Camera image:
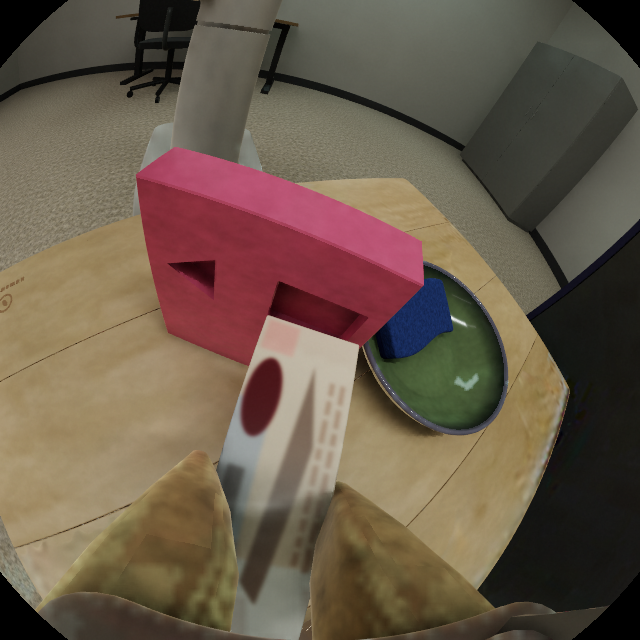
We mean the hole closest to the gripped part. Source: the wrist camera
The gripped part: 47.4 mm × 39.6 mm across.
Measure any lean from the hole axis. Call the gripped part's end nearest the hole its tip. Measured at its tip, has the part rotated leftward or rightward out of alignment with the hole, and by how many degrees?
Leftward, 2°

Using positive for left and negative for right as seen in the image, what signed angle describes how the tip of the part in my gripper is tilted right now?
2°

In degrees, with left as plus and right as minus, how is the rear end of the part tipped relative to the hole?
-2°

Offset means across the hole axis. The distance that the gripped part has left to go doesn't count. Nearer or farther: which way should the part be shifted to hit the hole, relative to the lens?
Farther

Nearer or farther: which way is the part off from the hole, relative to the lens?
Nearer

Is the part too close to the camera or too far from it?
Too close

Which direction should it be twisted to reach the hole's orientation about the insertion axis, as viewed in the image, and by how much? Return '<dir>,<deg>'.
clockwise,3
